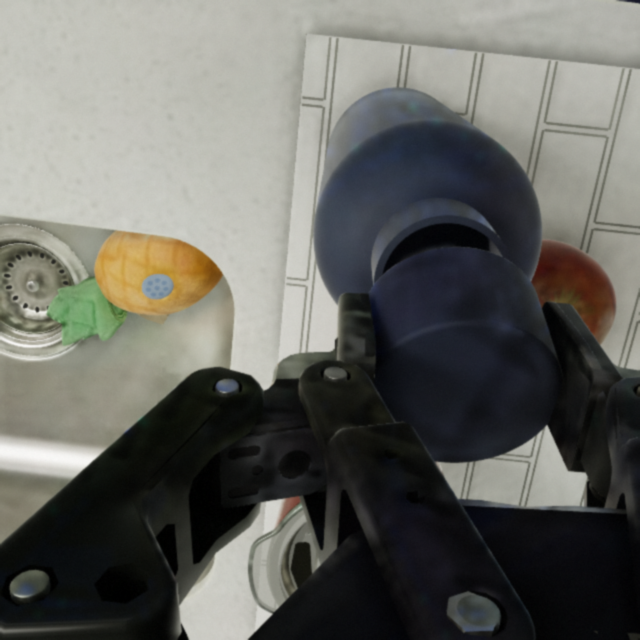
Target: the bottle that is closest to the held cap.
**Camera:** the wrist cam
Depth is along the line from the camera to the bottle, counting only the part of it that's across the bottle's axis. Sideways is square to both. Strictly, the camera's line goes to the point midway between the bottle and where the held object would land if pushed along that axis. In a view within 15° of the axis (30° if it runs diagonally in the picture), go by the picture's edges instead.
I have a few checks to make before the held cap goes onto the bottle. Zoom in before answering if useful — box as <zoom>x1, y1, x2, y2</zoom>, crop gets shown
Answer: <zoom>270, 90, 620, 440</zoom>
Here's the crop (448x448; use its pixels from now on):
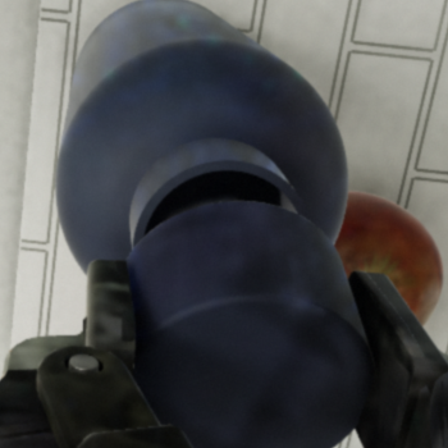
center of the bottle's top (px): [222, 248]
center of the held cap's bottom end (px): [228, 292]
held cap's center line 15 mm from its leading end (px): [237, 346]
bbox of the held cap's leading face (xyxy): [115, 197, 343, 374]
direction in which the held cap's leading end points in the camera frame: [0.04, -0.63, 0.78]
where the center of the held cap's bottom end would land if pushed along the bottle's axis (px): [218, 265]
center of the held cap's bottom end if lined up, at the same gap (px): [233, 275]
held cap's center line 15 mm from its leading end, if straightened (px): [239, 324]
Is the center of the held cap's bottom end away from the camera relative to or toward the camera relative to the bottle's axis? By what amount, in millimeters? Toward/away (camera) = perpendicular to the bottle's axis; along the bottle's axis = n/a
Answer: 3 mm away
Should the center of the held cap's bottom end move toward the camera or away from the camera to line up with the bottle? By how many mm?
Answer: 3 mm toward
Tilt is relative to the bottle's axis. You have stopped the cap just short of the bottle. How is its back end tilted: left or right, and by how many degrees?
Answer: Left, 7°
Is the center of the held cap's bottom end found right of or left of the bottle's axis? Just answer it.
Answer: left
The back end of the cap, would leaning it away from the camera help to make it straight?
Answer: No
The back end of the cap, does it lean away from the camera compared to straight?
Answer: Yes
